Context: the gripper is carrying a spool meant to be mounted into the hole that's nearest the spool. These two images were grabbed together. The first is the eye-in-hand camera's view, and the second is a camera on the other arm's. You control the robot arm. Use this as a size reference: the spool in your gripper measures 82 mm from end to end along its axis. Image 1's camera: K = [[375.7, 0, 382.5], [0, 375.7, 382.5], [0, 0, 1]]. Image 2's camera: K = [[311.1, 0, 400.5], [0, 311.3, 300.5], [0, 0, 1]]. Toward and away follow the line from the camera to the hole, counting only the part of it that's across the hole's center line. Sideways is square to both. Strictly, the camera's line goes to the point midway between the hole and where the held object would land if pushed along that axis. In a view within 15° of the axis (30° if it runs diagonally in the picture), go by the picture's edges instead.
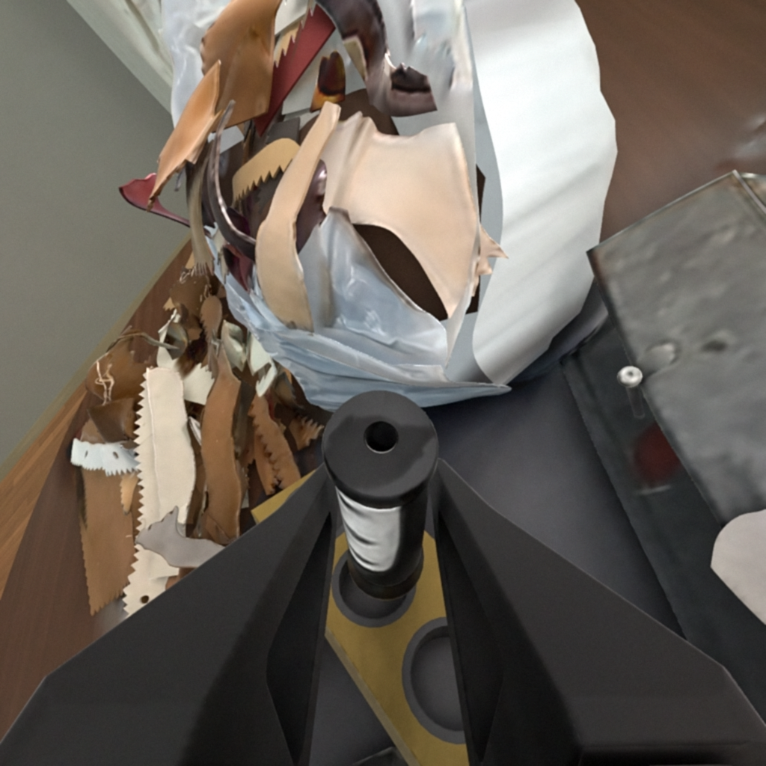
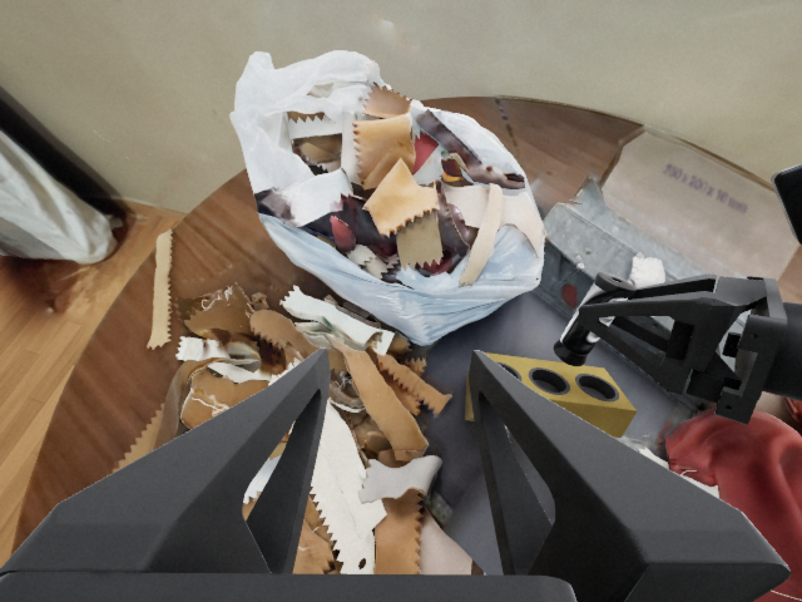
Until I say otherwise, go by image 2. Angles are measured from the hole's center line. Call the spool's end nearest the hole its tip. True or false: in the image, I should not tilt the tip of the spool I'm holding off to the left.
True

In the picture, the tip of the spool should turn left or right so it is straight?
right

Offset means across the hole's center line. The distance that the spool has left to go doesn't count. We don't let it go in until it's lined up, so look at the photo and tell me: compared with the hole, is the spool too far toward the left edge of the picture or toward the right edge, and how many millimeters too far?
Toward the right edge, 6.9 mm

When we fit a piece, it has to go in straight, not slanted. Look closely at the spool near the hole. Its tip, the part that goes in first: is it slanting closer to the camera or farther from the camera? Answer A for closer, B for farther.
B

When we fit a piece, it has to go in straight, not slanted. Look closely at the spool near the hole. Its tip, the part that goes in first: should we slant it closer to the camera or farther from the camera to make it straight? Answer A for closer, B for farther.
A
